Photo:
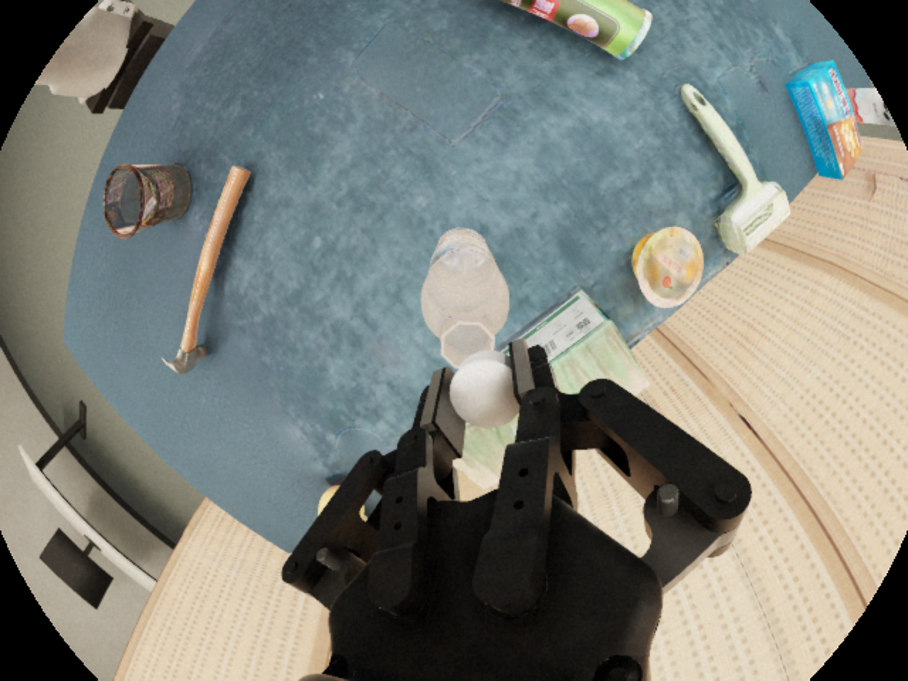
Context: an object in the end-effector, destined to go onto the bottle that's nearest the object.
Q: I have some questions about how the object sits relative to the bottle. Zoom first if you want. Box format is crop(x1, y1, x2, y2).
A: crop(400, 290, 570, 460)
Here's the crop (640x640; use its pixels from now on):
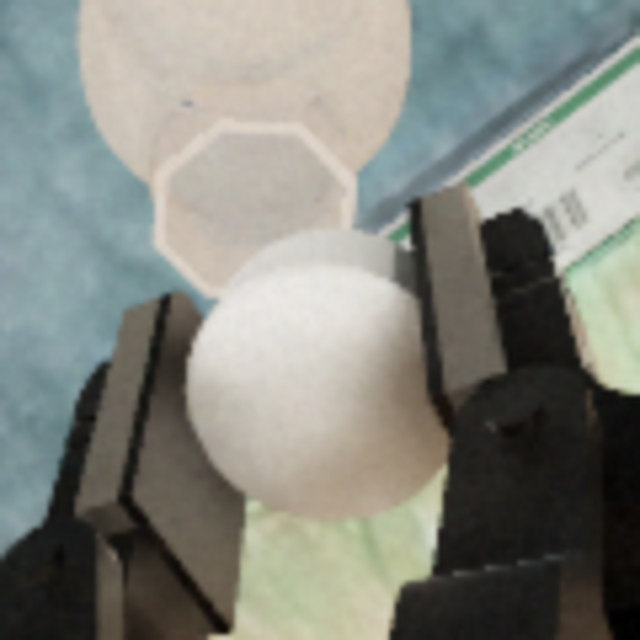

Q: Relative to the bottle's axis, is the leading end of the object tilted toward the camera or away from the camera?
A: away

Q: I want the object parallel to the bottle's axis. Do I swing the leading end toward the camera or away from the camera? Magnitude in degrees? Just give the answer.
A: 12° toward
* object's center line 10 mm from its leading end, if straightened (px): (345, 403)
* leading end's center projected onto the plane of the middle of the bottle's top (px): (332, 318)

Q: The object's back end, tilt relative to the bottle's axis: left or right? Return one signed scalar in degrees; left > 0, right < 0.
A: 10

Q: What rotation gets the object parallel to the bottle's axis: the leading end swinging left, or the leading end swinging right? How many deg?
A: 10° left
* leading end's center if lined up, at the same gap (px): (256, 246)
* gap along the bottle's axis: 8 mm
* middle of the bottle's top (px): (254, 213)
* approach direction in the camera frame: [0.01, -0.43, 0.90]
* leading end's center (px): (337, 353)

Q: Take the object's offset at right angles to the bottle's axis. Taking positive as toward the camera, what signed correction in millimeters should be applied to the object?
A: +15 mm
